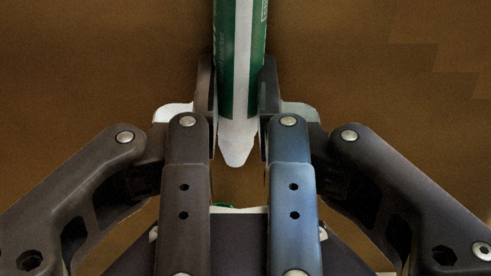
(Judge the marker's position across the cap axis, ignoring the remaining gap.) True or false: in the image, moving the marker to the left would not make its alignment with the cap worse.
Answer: True
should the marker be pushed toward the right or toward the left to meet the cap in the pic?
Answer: toward the left
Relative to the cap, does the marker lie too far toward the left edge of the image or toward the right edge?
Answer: It lies too far toward the right edge.
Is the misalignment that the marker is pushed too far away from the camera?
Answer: Yes
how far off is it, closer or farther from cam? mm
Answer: farther, 2 mm
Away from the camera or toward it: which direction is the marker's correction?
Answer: Toward the camera.
